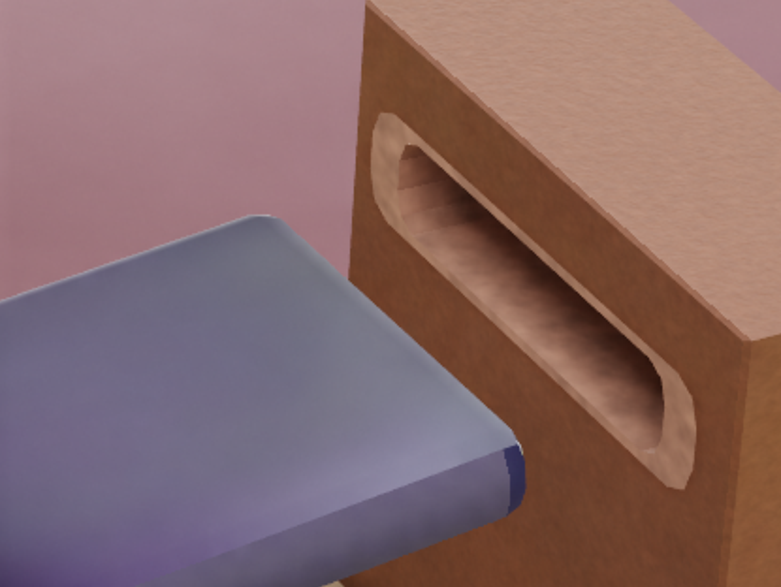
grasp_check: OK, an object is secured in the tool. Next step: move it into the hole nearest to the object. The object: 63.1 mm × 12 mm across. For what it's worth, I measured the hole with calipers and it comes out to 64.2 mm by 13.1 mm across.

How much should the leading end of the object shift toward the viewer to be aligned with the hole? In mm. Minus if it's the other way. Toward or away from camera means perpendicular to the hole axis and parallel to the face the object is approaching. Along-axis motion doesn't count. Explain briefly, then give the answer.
Leading end at [404, 351], hole at [526, 294]
Gap along the axis ≈ 21.4 mm
Pushed straight in, it lands at [556, 313]
Its miss has a component of 24.9 px toward the viewer
Scale that way ≈ 3.83 px/mm
Offset = 24.9 / 3.83 = 6.5 mm
Answer: -6.5
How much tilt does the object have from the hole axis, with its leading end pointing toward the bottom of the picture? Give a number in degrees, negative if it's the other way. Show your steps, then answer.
Leading end at [404, 351]
50 mm back along its center line: [30, 485]
If it were straight, that would be at [27, 443]
The difference has a component of 41.9 px toward the bottom of the picture
At about 8.64 px/mm, that's 41.9 / 8.64 = 4.8 mm
Its back end leans asin(4.8 / 50) = 6° that way, so its leading end points toward the top of the picture
Answer: -6
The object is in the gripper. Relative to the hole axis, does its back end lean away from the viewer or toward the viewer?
Away
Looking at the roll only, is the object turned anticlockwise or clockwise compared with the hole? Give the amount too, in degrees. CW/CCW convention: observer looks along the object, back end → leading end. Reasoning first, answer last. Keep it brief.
Across its leading end, its midline runs from [402, 316] to [406, 385]
Matched to the hole, that would run from [402, 317] to [405, 385]
So it's rolled about 1° anticlockwise
Answer: 1 degree anticlockwise
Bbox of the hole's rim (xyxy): [395, 131, 667, 467]
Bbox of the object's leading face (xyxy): [282, 215, 534, 497]
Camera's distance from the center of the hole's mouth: 68.0 cm
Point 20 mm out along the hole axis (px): [384, 329]
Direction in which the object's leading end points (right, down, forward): [0.84, -0.30, 0.45]
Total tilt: 6 degrees
